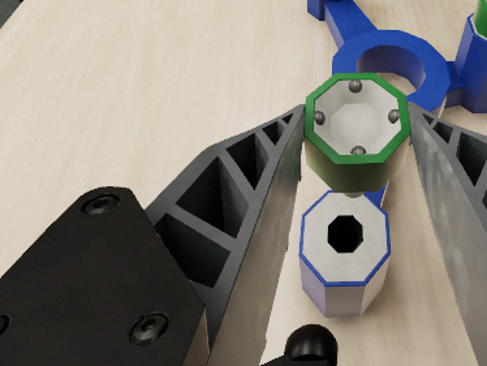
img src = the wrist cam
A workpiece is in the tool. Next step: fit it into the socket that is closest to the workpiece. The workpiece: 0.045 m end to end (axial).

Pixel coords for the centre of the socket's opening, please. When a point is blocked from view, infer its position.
(345, 233)

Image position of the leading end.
(353, 184)

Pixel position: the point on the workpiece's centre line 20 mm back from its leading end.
(354, 157)

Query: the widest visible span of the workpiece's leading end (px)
29 px

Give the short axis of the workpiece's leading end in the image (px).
29 px

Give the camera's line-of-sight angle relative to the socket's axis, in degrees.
21.3°

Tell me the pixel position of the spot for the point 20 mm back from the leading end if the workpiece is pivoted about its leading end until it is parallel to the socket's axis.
(355, 154)

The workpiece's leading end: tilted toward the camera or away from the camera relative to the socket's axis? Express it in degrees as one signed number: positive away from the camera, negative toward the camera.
+2.4

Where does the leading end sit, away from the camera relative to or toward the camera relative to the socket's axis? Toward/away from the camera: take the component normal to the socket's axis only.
Away

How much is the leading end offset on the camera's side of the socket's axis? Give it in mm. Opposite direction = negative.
-3.8

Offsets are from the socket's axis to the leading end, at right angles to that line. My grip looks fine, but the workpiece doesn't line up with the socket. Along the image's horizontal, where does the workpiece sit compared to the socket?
To the right of it.
